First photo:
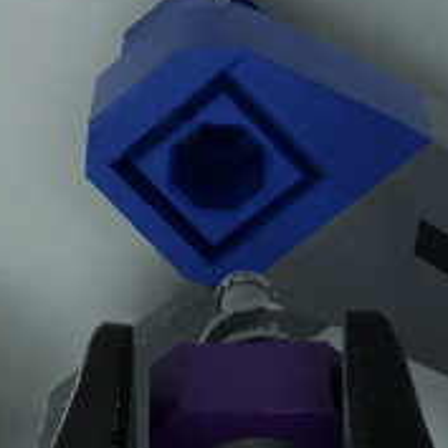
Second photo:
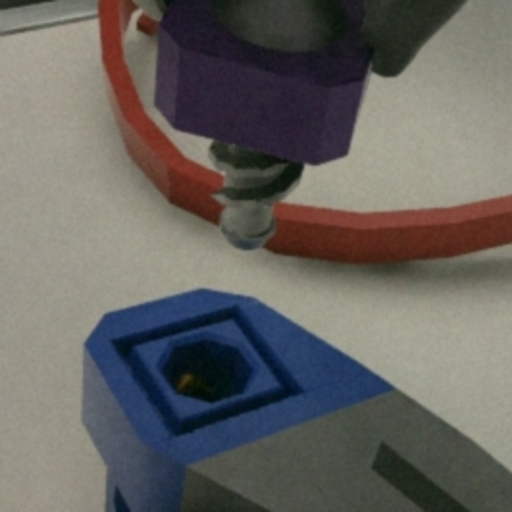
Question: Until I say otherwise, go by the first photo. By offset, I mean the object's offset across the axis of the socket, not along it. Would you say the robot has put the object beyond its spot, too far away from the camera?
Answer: Yes
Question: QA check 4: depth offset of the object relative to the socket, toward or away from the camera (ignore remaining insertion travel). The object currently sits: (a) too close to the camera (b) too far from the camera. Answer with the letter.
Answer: b
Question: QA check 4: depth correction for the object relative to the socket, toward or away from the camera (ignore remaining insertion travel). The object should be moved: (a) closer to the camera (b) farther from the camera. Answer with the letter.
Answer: a
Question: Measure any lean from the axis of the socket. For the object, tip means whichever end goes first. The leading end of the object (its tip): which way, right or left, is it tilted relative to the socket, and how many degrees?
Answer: Left, 1.6°
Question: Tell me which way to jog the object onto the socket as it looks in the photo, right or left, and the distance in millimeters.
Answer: Left, 3.0 millimeters
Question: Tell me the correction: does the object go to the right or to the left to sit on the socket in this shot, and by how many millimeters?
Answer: To the left, 3.0 millimeters
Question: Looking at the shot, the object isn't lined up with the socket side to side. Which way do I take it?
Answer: Left
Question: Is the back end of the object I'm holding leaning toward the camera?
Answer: No.
